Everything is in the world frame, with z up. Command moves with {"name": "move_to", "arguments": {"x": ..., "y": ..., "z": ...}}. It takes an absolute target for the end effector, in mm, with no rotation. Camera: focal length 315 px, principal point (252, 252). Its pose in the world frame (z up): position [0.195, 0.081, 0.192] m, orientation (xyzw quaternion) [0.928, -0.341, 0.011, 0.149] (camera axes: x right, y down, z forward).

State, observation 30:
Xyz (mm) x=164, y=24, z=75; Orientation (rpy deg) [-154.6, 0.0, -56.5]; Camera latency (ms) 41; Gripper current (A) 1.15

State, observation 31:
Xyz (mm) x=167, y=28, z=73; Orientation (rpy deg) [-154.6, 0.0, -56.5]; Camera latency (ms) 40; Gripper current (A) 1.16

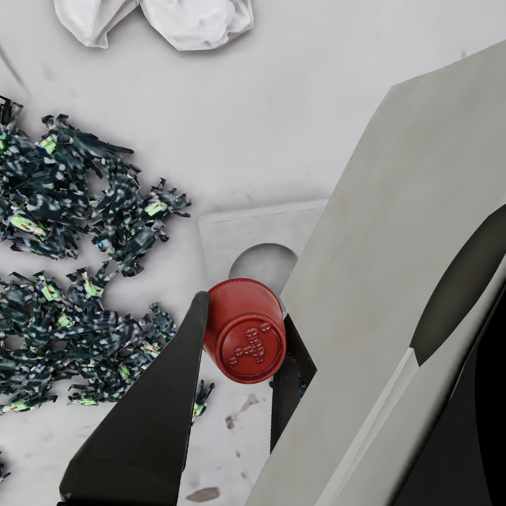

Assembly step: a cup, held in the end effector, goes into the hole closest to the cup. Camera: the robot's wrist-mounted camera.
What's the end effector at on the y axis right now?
28 mm

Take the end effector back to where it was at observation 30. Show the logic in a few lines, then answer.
Now at x=167, y=28, z=73
Move by x=-3, y=-4, z=2
x: 167 - 3 = 164
y: 28 - 4 = 24
z: 73 + 2 = 75
Final answer: {"name": "move_to", "arguments": {"x": 164, "y": 24, "z": 75}}

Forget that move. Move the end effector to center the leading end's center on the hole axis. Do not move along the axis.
{"name": "move_to", "arguments": {"x": 184, "y": 20, "z": 73}}

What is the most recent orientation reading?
[-154.6, 0.0, -56.5]

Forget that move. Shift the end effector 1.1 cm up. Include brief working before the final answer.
Now at x=167, y=28, z=73
Move by x=0, y=0, z=11
x: 167 + 0 = 167
y: 28 + 0 = 28
z: 73 + 11 = 84
Final answer: {"name": "move_to", "arguments": {"x": 167, "y": 28, "z": 84}}
